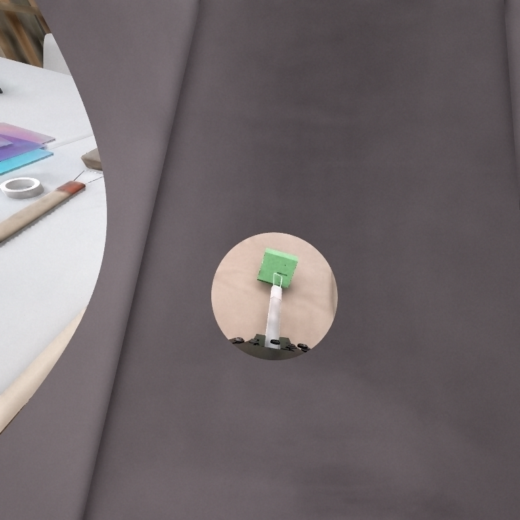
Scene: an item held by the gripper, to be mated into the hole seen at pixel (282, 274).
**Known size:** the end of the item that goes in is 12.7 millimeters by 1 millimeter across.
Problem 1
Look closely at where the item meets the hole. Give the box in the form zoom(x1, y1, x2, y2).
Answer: zoom(210, 250, 310, 350)
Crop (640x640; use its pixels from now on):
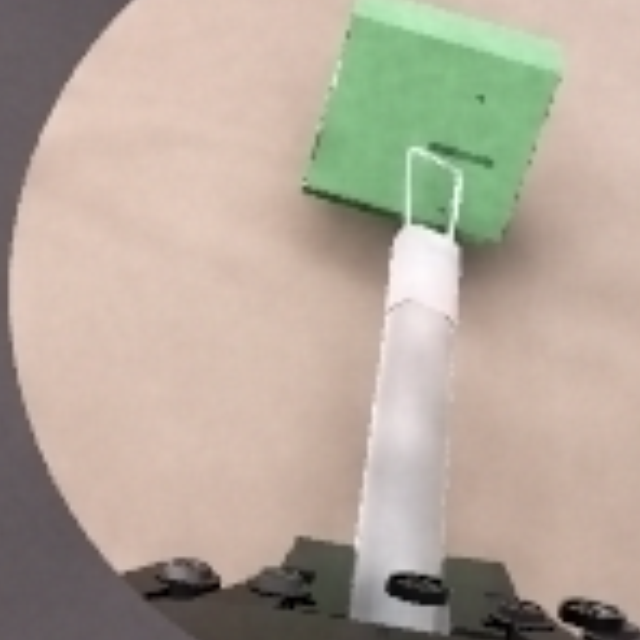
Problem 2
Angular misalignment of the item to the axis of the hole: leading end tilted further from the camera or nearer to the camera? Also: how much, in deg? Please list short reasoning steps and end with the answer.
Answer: If it were straight, the item would be seen about 27° from end-on
It's seen about 36° from end-on
Its tail end leans 36 - 27 = 9° further from the camera, so its leading end points nearer to the camera
So: nearer, 9°
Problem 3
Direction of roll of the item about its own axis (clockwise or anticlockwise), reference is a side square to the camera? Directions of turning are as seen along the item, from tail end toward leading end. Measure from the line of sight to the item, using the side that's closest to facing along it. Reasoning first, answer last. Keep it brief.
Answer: Across its leading end, its midline runs from (411, 144) to (459, 169)
Square to the camera, that would run from (407, 154) to (463, 159)
So it's rolled about 26° clockwise
So: clockwise
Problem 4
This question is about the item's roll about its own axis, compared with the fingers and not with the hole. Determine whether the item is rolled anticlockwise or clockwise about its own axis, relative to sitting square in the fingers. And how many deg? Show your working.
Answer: Across its leading end, its midline runs from (411, 144) to (459, 169)
Square in the fingers, that would run from (407, 154) to (463, 160)
So it's rolled about 25° clockwise
So: clockwise, 25°
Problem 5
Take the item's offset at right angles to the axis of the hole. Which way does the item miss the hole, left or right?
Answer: left
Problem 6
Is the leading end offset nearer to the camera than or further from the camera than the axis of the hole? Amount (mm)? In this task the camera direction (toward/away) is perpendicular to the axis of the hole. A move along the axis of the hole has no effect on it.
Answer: further, 0.2 mm
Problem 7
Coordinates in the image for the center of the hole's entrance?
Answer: (461, 155)
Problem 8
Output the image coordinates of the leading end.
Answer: (435, 157)
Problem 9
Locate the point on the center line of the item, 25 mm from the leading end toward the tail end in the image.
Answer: (428, 237)
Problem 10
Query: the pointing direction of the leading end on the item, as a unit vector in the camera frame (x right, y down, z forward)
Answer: [0.13, -0.53, 0.84]
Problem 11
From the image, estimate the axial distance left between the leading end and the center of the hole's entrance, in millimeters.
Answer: 1.3 mm
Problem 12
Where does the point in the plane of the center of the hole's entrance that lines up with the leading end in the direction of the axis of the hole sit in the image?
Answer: (435, 154)
